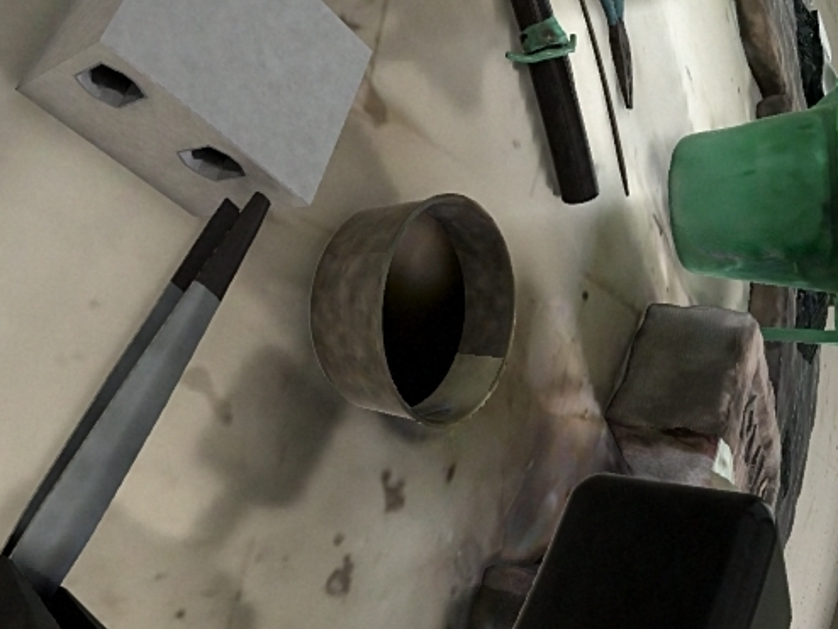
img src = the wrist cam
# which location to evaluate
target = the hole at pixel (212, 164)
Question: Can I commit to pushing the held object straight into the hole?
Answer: No. Tilt the held object's back end 5° to the right and 6° away from the viewer, pivoting on its leading end. Shift the held object 12.7 mm to the left and 2.9 mm toward the viewer. Then slide it straight in.
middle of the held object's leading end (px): [247, 200]
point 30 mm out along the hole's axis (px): [164, 262]
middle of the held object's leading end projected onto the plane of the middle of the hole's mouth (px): [253, 188]
